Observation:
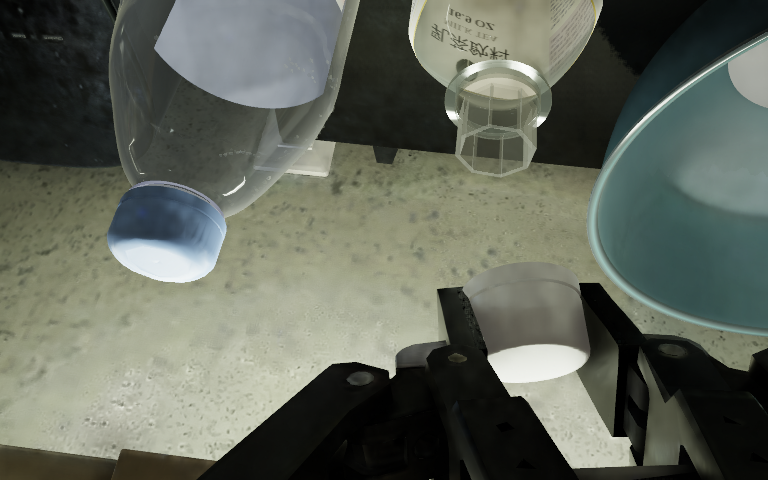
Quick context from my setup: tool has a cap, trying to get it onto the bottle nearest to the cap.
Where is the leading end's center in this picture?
(518, 289)

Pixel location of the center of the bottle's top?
(494, 152)

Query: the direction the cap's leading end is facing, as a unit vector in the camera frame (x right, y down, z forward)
[-0.03, -0.85, 0.52]

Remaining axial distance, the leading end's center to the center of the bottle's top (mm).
47.0 mm

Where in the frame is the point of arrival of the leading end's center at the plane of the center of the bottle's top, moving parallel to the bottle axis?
(521, 147)

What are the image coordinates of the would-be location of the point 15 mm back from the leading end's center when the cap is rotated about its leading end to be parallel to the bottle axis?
(517, 344)

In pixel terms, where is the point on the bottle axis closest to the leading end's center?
(488, 292)

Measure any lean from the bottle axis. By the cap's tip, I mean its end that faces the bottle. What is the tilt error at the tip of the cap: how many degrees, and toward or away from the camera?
2.0° toward the camera

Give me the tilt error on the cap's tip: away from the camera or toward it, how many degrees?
Toward the camera, 2.0°

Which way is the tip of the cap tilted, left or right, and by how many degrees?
Left, 8.7 degrees

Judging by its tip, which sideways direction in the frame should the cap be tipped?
Right

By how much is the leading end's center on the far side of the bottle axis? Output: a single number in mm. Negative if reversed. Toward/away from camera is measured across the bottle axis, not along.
-2.2

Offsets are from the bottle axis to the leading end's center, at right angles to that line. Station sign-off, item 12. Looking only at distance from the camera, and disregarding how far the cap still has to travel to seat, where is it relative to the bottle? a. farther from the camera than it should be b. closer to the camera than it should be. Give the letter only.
b
